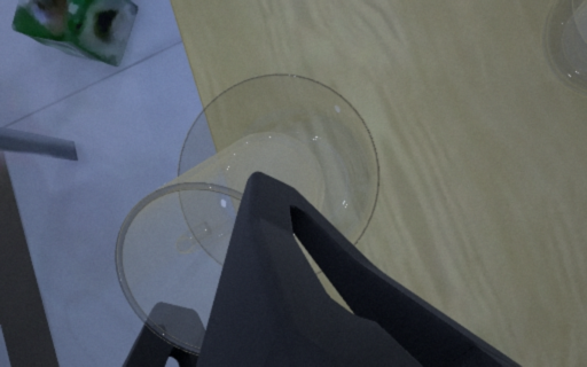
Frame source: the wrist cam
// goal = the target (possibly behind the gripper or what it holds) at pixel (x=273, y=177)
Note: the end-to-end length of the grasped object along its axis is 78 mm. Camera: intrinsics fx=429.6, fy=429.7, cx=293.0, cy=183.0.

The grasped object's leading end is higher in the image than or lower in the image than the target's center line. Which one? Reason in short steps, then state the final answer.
Leading end at [271, 183], target at [273, 177]
Gap along the axis ≈ 18.9 mm
Pushed straight in, it lands at [282, 185]
Its miss has a component of 6.2 px down in the image
Scale that way ≈ 2.09 px/mm
Offset = 6.2 / 2.09 = 3.0 mm
Answer: lower
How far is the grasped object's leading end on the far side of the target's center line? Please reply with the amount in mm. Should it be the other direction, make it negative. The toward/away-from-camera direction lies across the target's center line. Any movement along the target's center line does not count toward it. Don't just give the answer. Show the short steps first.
Leading end at [271, 183], target at [273, 177]
Gap along the axis ≈ 18.9 mm
Pushed straight in, it lands at [282, 185]
Its miss has a component of 10.5 px toward the camera
Scale that way ≈ 2.01 px/mm
Offset = 10.5 / 2.01 = 5.2 mm
Answer: -5.2
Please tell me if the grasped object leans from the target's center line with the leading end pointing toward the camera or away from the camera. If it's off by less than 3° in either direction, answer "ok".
away
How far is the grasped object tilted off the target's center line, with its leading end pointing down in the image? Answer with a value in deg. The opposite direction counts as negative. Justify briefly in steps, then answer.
Leading end at [271, 183]
50 mm back along its center line: [237, 233]
If it were straight, that would be at [228, 177]
The difference has a component of 54.0 px down in the image
At about 3.08 px/mm, that's 54.0 / 3.08 = 17.5 mm
Its tail end leans asin(17.5 / 50) = 20° that way, so its leading end points up in the image
Answer: -20
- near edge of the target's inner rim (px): [375, 194]
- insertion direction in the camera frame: [0.23, 0.04, 0.97]
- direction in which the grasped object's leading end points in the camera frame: [0.18, -0.32, 0.93]
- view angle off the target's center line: 16°
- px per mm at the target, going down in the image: 2.1
